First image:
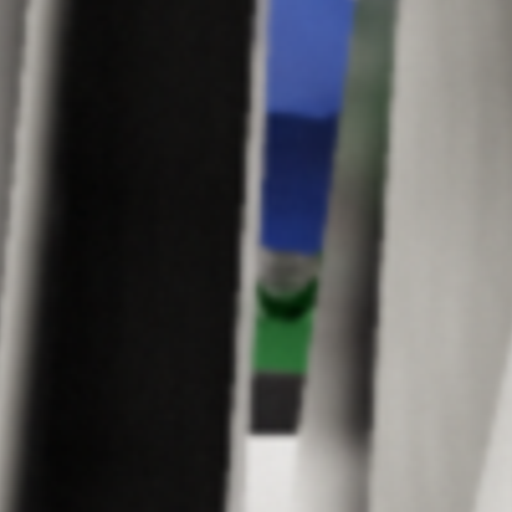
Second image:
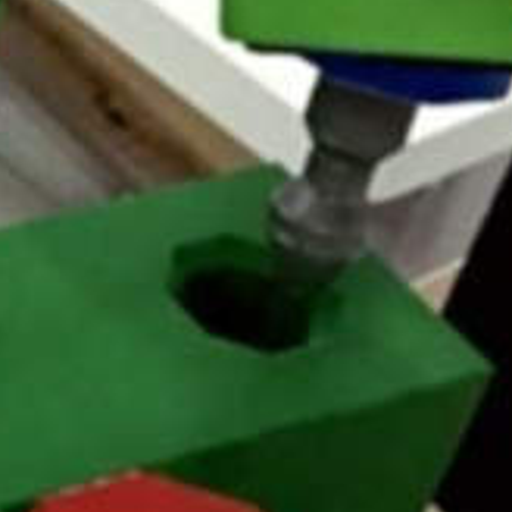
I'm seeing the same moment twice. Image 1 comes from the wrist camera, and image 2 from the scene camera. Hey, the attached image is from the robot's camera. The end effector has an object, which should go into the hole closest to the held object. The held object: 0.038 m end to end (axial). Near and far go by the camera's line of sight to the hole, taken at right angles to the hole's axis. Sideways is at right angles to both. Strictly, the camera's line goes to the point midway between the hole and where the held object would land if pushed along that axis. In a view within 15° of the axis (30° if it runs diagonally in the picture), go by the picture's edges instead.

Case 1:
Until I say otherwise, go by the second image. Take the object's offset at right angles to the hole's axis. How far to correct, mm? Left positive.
2.4 mm
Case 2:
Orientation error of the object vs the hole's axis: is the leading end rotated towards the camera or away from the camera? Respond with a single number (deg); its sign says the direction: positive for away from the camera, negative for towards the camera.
-13
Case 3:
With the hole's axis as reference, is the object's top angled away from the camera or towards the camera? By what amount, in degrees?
away, 13°
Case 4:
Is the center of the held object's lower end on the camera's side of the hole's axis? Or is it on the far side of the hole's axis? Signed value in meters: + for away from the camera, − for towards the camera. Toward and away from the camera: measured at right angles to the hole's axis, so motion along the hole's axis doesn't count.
-0.0010
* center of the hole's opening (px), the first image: [282, 274]
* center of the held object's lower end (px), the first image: [282, 285]
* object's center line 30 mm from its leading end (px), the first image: [296, 101]
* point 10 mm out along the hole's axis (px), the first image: [269, 230]
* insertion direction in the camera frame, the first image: [0.14, 0.61, 0.78]
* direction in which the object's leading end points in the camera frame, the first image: [-0.04, 0.72, 0.70]
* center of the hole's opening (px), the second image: [253, 293]
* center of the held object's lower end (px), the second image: [296, 284]
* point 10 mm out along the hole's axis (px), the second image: [299, 179]
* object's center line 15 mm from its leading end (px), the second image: [370, 83]
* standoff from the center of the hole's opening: 0.0026 m
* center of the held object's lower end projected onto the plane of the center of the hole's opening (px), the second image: [284, 314]
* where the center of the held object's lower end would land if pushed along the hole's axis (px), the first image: [285, 296]
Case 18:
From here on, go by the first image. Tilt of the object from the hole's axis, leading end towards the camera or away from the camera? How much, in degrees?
towards, 5°
